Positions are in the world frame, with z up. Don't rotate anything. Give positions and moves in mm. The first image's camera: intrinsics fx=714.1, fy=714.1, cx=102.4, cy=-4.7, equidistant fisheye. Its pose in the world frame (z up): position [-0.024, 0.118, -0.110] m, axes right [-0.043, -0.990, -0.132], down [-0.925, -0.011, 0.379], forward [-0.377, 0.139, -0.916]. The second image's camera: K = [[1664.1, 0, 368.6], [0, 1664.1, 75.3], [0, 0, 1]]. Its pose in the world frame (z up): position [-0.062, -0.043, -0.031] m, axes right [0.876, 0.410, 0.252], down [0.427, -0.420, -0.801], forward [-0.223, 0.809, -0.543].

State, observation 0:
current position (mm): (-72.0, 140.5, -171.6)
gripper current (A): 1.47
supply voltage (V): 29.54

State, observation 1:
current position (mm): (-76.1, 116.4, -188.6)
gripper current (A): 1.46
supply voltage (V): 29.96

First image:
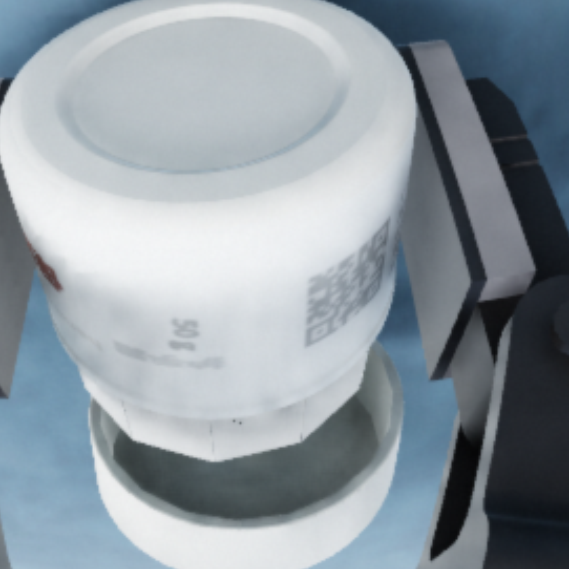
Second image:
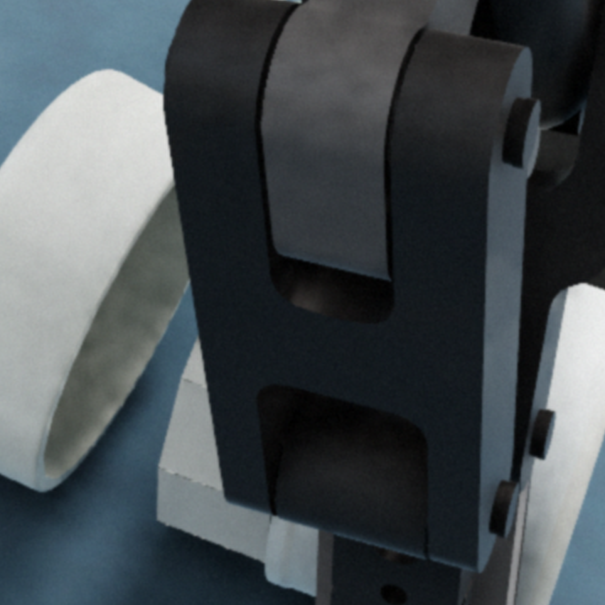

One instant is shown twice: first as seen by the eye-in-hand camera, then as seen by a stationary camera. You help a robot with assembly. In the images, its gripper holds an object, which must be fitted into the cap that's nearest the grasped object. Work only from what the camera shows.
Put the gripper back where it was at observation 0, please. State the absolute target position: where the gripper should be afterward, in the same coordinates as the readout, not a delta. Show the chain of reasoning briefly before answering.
Now at (-76.1, 116.4, -188.6)
Move by (4.1, 24.1, 17.0)
x: -76.1 + 4.1 = -72.0
y: 116.4 + 24.1 = 140.5
z: -188.6 + 17.0 = -171.6
So: (-72.0, 140.5, -171.6)
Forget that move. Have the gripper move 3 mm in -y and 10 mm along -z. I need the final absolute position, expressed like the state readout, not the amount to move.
(-76.1, 113.4, -198.6)
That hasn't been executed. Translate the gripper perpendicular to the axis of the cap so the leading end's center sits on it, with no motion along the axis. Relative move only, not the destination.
(0.5, -3.3, 3.6)
